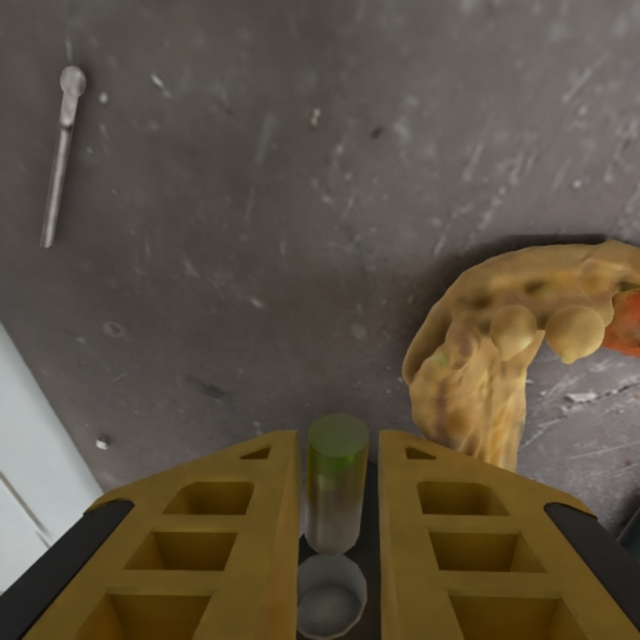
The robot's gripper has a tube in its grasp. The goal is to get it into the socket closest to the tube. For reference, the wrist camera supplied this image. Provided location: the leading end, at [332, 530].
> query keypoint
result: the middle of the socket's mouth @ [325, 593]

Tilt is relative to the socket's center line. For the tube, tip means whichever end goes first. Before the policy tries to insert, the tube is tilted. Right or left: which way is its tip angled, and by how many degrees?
Left, 6 degrees

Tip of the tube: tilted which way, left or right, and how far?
6° to the left

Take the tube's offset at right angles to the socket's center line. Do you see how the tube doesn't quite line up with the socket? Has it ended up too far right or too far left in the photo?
It's ended up too far right.

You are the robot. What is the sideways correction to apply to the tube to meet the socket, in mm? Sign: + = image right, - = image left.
-3 mm

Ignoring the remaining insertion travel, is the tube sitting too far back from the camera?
Yes.

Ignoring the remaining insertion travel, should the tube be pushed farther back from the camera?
No.

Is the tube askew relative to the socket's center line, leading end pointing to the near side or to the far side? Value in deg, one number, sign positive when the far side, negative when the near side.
-6

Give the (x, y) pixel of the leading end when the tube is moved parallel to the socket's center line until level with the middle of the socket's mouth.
[334, 558]
